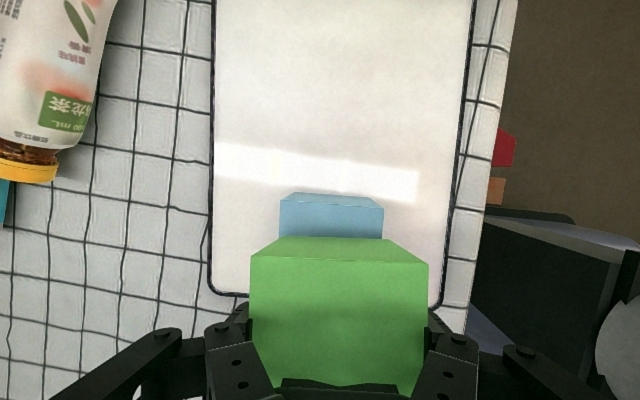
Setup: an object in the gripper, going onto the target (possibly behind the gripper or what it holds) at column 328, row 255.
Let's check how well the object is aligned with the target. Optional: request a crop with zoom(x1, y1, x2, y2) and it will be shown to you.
zoom(190, 70, 520, 400)
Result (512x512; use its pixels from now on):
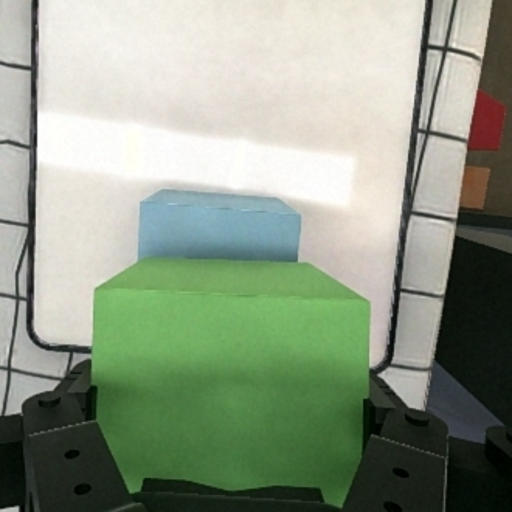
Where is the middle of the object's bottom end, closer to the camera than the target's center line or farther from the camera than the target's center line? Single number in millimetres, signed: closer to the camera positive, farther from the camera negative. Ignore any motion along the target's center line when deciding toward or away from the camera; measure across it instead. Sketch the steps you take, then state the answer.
Leading end at (224, 341), target at (214, 287)
Gap along the axis ≈ 5.3 mm
Pushed straight on, it lands at (224, 335)
Its miss has a component of 48.4 px farther from the camera
Scale that way ≈ 2.2 px/mm
Offset = 48.4 / 2.2 = 22.0 mm
So: -22.0
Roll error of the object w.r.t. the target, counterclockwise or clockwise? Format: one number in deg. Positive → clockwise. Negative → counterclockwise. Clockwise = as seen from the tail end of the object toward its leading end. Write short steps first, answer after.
Across its leading end, its midline runs from (141, 337) to (308, 344)
Matched to the target, that would run from (141, 333) to (308, 349)
So it's rolled about 3° counterclockwise
So: -3
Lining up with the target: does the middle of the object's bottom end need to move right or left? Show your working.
Leading end at (224, 341), target at (214, 287)
Gap along the axis ≈ 5.3 mm
Pushed straight on, it lands at (224, 335)
Its miss has a component of 8.2 px right
Scale that way ≈ 2.28 px/mm
Offset = 8.2 / 2.28 = 3.6 mm
So: left
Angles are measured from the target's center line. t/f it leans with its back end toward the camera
true
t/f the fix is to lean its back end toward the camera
false
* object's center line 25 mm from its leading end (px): (224, 363)
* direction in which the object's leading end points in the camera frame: [0.05, 0.02, 1.00]
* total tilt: 7°
